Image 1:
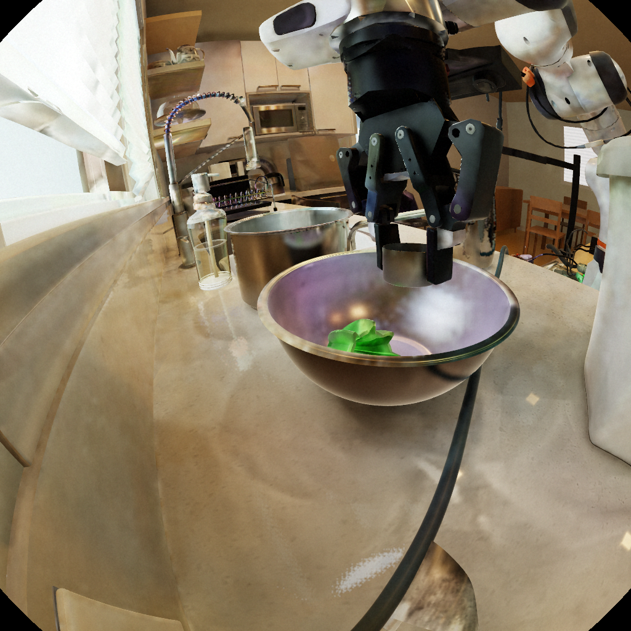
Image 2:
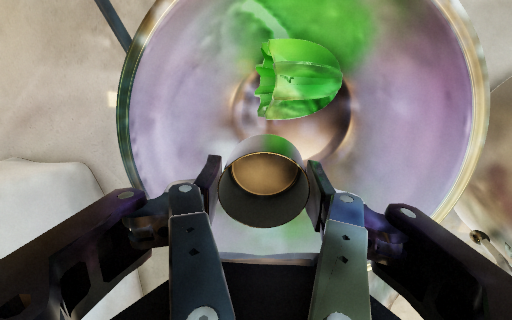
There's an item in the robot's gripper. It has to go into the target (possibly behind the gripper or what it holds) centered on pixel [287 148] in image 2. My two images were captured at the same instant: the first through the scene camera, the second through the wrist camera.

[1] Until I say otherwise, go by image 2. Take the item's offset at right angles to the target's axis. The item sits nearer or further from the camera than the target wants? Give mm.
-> Further, 10.3 mm.
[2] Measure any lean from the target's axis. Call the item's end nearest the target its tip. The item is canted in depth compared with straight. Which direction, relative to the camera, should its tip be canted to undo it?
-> Away from the camera
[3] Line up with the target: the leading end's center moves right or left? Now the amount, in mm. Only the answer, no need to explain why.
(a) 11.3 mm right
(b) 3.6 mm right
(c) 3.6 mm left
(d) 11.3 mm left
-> a
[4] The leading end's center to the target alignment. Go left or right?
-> right
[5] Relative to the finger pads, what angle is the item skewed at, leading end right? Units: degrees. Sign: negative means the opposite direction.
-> -1
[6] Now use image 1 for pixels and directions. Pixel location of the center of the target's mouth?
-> x=389, y=285
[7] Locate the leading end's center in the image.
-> x=409, y=280
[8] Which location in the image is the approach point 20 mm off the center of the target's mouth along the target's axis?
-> x=389, y=261
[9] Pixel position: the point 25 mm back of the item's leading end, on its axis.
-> x=410, y=247
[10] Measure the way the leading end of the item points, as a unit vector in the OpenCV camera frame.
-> [0.07, 0.92, 0.38]
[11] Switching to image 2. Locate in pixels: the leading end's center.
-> x=264, y=167
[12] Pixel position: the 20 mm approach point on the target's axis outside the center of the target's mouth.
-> x=287, y=161
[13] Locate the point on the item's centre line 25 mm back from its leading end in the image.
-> x=265, y=191
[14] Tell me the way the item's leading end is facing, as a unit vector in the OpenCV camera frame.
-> [0.02, -0.43, 0.90]
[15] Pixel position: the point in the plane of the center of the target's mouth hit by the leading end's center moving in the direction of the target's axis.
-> x=265, y=163
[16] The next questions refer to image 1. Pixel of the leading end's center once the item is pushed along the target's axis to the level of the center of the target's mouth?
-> x=409, y=286
